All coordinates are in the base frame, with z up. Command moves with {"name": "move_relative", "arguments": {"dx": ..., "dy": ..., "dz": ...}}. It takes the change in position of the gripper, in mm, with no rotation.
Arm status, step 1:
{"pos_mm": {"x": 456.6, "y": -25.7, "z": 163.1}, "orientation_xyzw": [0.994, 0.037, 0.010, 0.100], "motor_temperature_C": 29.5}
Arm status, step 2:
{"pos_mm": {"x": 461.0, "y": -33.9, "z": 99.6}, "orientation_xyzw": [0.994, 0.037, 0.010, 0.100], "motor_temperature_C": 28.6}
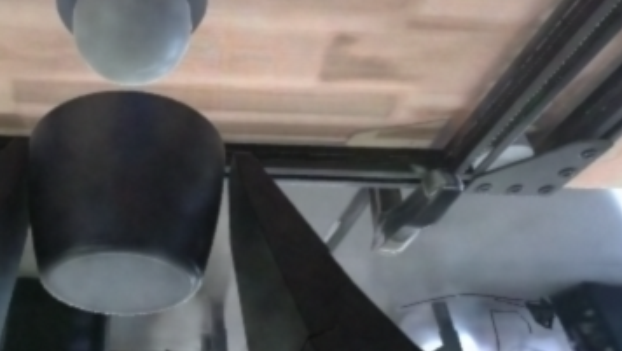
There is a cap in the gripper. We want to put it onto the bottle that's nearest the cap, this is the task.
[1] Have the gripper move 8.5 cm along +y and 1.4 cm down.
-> {"name": "move_relative", "arguments": {"dx": 0.0, "dy": 85.0, "dz": -14.0}}
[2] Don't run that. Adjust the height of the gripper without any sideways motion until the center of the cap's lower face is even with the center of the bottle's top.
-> {"name": "move_relative", "arguments": {"dx": 0.0, "dy": 0.0, "dz": -29.1}}
